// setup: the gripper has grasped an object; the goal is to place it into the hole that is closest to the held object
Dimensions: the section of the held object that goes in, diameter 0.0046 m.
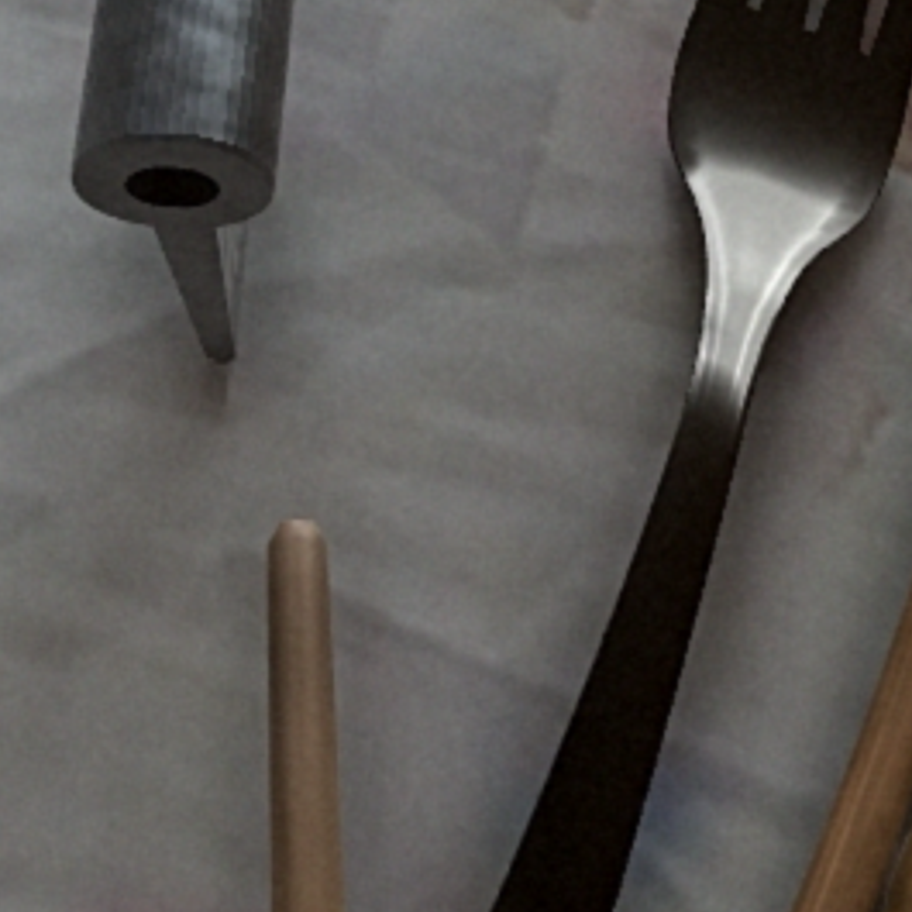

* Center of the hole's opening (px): [172, 187]
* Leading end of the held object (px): [296, 523]
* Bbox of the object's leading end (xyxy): [265, 517, 326, 529]
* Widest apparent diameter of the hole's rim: 95 px
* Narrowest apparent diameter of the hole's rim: 40 px
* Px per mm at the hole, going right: 15.1
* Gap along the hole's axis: 23 mm
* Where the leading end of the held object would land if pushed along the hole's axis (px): [321, 210]
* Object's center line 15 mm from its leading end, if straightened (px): [279, 748]
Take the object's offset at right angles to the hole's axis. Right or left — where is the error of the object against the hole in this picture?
Right
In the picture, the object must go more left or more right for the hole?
More left
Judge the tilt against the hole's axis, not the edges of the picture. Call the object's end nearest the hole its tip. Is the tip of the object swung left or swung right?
It's swung left.
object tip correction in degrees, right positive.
6
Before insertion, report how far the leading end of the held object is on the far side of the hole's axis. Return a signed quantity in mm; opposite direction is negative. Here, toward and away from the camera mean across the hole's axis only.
+2
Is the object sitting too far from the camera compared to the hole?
Yes
